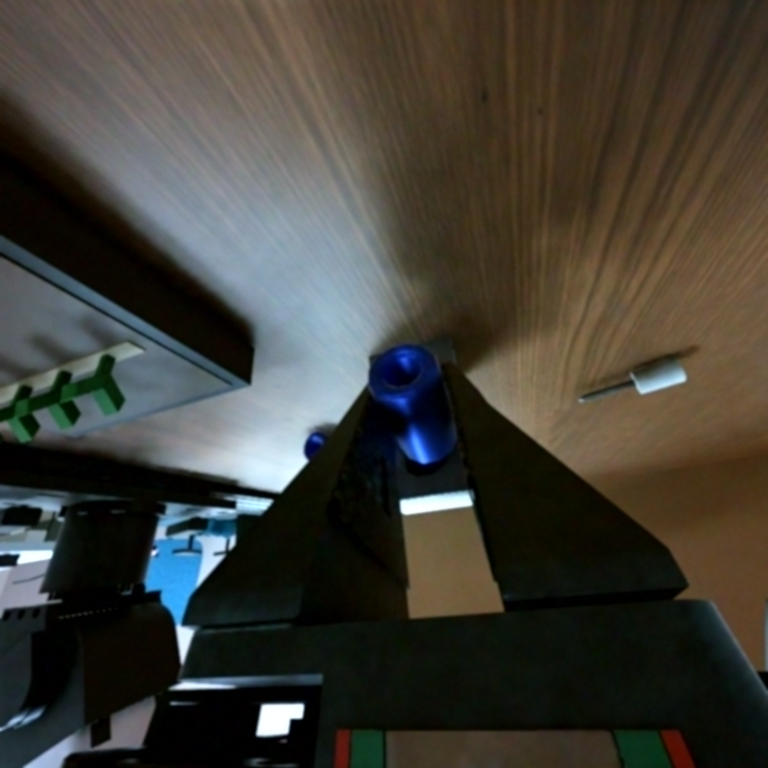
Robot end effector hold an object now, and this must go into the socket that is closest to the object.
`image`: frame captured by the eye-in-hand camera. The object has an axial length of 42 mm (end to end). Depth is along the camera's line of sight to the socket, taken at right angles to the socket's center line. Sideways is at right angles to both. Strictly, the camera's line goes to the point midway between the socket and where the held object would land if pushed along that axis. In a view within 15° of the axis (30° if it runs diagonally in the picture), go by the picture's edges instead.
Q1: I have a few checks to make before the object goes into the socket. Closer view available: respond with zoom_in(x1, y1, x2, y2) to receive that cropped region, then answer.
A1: zoom_in(320, 360, 490, 530)
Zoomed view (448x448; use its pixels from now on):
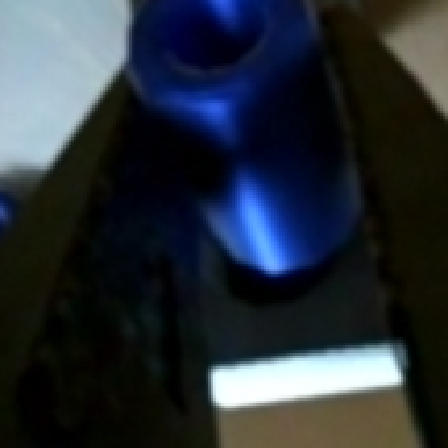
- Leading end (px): (286, 206)
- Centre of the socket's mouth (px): (265, 228)
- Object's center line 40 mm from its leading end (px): (216, 32)
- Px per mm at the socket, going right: 6.5
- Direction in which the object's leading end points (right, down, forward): [0.30, 0.63, 0.72]
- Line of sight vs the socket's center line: 17.8°
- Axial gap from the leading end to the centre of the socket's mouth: 3.5 mm
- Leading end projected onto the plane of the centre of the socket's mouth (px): (290, 213)

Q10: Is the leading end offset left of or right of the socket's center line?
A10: Right

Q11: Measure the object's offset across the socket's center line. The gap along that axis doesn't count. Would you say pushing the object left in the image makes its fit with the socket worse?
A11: No

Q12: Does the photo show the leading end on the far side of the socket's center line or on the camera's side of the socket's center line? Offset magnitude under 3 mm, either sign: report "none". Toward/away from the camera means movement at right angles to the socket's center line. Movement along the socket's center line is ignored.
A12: none

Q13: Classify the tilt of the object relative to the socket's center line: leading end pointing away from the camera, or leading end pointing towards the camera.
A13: Towards

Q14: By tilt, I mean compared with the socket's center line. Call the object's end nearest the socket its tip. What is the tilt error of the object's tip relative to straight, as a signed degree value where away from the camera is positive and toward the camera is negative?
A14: -13.6°
